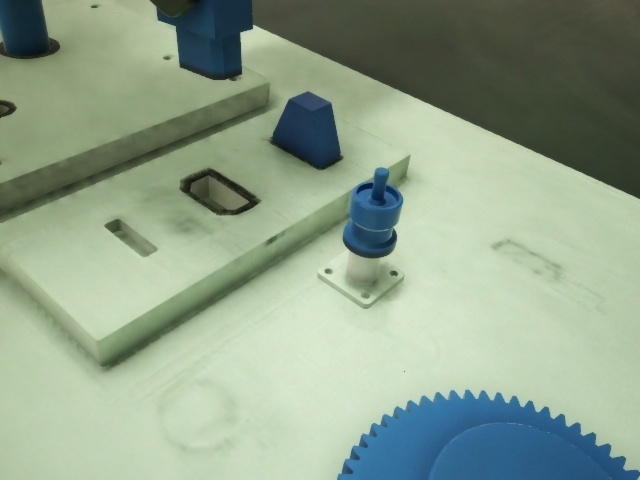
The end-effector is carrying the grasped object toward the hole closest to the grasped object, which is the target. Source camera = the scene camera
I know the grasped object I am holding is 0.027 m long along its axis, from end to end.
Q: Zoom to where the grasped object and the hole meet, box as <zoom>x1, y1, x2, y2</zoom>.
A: <zoom>100, 0, 410, 310</zoom>
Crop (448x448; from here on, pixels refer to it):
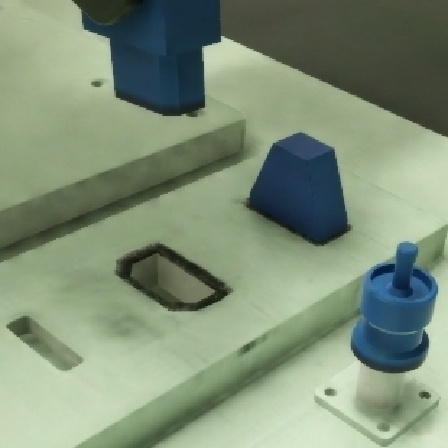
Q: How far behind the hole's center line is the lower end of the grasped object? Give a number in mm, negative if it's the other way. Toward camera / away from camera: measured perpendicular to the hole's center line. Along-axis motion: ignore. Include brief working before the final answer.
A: Leading end at (156, 100), hole at (168, 279)
Gap along the axis ≈ 35.6 mm
Pushed straight in, it lands at (159, 272)
Its miss has a component of 7.0 px away from the viewer
Scale that way ≈ 2.96 px/mm
Offset = 7.0 / 2.96 = 2.4 mm
Answer: 2.4
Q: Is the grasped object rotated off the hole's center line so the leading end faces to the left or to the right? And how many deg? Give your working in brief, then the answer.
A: Leading end at (156, 100)
10 mm back along its center line: (151, 41)
If it were straight, that would be at (155, 43)
The difference has a component of 3.3 px to the left
At about 6.19 px/mm, that's 3.3 / 6.19 = 0.5 mm
Its tail end leans asin(0.5 / 10) = 3° that way, so its leading end points to the right
Answer: right, 3°
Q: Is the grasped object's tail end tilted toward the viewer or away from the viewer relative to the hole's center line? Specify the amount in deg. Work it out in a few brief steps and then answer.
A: If it were straight, the grasped object would be seen about 65° from end-on
It's seen about 71° from end-on
Its tail end leans 71 - 65 = 6° away from the viewer, so its leading end points toward the viewer
Answer: away, 6°
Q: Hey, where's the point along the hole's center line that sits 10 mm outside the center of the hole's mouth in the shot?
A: (168, 235)
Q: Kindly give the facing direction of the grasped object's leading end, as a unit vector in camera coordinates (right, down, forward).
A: [-0.03, 0.83, 0.56]
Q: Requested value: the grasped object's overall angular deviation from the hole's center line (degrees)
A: 6°
